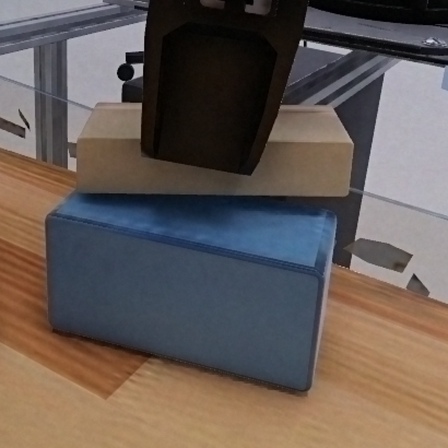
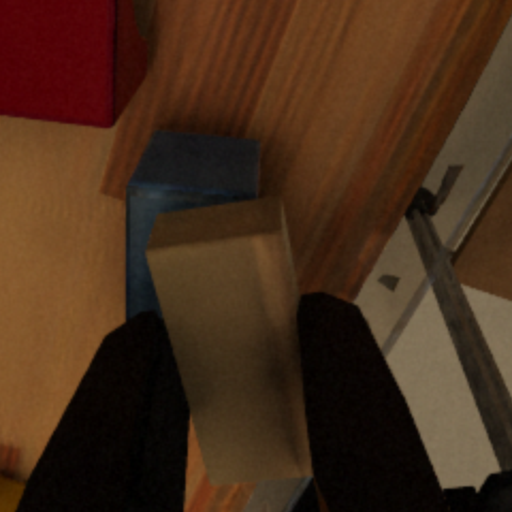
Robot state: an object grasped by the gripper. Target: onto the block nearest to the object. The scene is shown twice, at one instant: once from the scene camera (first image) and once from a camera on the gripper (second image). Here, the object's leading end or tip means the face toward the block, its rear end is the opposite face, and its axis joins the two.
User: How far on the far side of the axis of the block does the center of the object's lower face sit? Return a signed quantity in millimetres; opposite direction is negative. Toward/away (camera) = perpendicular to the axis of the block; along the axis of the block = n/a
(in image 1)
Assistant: 13.5

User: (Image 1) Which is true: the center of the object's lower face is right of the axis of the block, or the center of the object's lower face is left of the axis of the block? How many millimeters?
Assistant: Right, 2.9 mm

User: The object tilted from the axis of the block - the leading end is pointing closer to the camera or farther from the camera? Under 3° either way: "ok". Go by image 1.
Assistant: ok

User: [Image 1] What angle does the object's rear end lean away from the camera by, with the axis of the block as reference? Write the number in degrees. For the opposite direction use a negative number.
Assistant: 1

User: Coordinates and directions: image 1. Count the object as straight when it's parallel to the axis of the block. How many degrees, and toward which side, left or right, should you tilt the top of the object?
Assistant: 3 degrees, right

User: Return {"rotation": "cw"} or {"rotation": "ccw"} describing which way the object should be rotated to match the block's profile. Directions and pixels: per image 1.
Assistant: {"rotation": "cw"}
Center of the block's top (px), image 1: (195, 211)
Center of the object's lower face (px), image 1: (211, 172)
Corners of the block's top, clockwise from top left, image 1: (42, 213), (98, 164), (337, 209), (324, 273)
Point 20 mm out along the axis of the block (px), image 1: (202, 126)
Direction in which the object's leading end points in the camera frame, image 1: [-0.01, 0.94, 0.35]
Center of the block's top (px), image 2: (184, 308)
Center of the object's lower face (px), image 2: (245, 324)
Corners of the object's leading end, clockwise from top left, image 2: (157, 212), (280, 193), (323, 423), (216, 434)
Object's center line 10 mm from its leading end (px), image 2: (243, 358)
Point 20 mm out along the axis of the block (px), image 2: (168, 382)
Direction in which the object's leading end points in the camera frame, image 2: [0.04, -0.32, 0.95]
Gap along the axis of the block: 3.5 mm
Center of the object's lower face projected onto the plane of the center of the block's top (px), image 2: (246, 313)
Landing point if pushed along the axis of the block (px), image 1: (210, 185)
